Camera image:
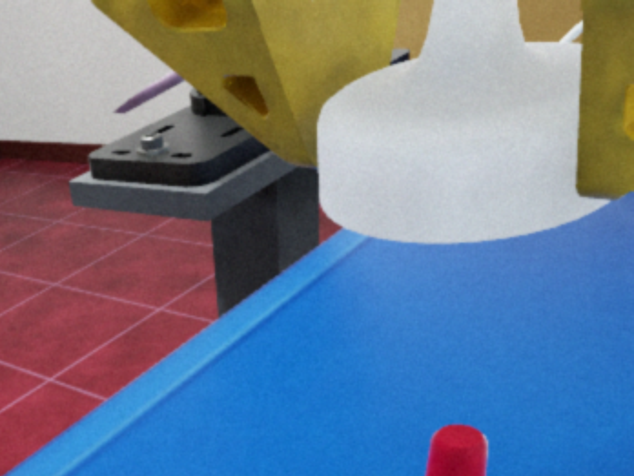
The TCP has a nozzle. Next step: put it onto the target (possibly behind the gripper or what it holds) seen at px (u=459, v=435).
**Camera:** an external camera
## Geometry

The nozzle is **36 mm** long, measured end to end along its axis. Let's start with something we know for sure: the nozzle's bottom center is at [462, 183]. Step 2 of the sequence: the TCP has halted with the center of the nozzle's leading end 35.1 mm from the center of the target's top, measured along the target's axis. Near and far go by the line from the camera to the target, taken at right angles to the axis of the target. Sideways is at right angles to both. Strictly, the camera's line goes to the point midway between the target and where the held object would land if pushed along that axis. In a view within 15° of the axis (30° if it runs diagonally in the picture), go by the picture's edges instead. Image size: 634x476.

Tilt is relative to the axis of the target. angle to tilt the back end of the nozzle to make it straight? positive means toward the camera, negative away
-3°

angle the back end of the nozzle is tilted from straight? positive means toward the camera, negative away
+3°

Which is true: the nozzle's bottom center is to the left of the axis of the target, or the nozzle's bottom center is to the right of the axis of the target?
left

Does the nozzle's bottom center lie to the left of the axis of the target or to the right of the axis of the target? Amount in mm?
left, 2.7 mm

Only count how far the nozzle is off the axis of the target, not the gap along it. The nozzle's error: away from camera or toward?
Away from the camera.

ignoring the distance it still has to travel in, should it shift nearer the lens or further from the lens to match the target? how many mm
nearer the lens, 1.6 mm

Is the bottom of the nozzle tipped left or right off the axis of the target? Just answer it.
right
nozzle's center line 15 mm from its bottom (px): [470, 49]
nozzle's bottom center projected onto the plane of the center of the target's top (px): [439, 427]
